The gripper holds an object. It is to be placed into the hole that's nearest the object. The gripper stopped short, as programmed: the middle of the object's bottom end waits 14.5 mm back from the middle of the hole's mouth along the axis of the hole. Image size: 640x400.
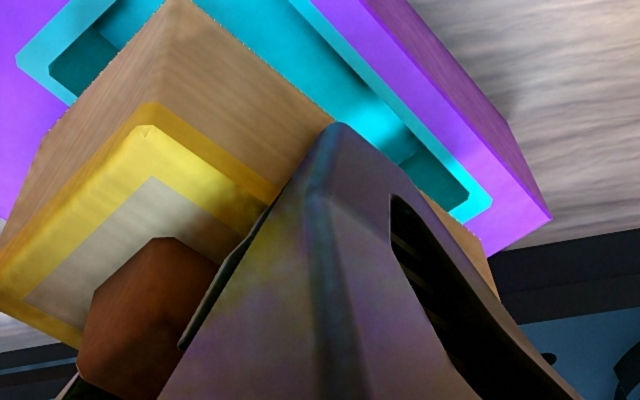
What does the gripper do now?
Roll the object 5° clockwise, as seen from its tail end. Then slide it straight in.
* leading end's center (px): [278, 192]
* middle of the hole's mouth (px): [276, 138]
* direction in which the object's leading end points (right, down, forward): [-0.05, -0.63, 0.78]
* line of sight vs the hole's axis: 34°
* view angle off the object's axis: 38°
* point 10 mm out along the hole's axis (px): [277, 174]
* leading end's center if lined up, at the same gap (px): [278, 191]
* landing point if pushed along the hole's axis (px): [276, 139]
